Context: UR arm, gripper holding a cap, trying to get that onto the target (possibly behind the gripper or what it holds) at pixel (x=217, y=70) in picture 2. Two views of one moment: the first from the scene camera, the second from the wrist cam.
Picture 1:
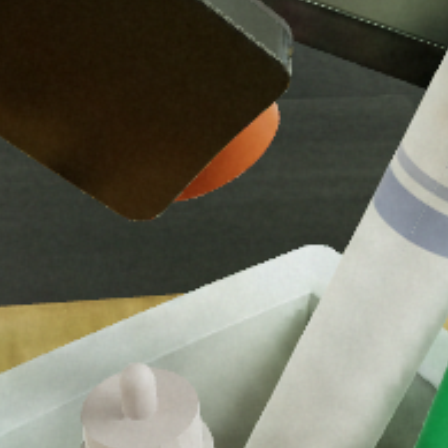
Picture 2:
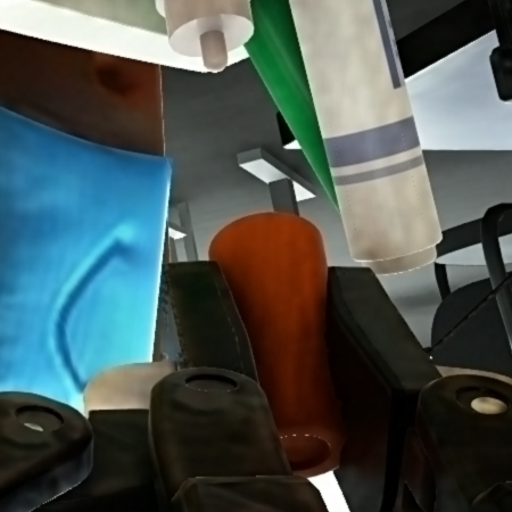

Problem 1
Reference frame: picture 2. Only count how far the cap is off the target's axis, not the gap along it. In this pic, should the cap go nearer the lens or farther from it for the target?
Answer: Nearer
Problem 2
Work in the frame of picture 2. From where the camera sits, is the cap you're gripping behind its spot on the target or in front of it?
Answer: Behind
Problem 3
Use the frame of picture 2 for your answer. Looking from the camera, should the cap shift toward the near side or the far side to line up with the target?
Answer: Near side
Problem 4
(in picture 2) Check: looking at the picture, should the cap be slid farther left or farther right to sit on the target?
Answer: Farther left
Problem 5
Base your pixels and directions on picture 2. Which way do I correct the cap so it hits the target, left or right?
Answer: left
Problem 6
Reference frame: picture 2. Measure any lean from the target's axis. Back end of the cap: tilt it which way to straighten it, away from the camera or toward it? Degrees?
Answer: Away from the camera, 28°
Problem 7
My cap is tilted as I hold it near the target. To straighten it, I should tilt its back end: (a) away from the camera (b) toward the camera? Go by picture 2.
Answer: a
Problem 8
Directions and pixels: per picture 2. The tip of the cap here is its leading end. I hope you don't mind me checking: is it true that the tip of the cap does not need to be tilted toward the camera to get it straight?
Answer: No
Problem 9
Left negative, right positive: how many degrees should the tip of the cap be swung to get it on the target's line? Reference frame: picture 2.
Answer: -2°
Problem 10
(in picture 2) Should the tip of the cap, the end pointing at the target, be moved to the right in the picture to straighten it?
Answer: No
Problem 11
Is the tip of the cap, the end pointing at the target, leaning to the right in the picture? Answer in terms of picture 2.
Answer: Yes
